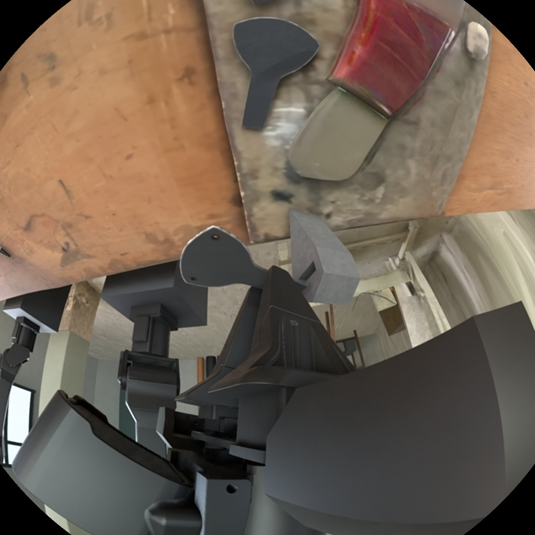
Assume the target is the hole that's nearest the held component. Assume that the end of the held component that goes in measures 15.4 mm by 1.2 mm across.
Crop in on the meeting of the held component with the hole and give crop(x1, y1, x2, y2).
crop(190, 230, 330, 370)
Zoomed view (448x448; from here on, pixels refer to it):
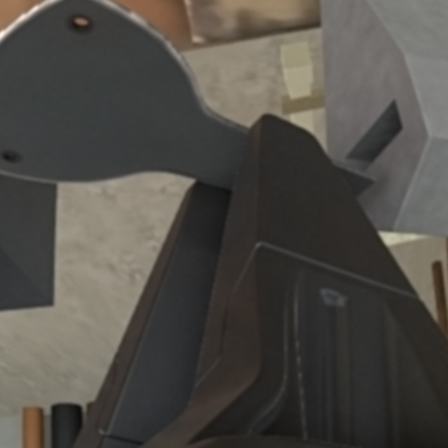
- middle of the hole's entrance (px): (372, 144)
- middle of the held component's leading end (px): (354, 197)
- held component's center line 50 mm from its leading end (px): (108, 119)
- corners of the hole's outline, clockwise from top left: (394, 98), (403, 128), (350, 187), (344, 158)
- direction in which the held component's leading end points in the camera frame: [0.87, 0.30, 0.40]
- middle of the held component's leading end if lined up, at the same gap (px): (350, 141)
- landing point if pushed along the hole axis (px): (376, 199)
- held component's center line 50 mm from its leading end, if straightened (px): (94, 166)

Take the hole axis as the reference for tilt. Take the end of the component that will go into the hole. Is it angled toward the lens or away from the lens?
Away from the lens

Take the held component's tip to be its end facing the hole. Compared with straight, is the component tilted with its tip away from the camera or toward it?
It's tilted with its tip away from the camera.

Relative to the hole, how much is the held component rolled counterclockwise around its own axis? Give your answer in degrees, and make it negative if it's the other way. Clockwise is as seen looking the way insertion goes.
0

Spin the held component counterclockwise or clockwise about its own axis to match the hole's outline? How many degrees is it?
0 degrees

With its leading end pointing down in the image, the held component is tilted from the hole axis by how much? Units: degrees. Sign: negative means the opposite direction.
9

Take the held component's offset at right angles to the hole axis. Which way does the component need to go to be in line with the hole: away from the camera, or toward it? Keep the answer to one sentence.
It needs to go away from the camera.

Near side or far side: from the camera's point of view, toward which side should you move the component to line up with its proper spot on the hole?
Far side
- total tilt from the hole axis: 10 degrees
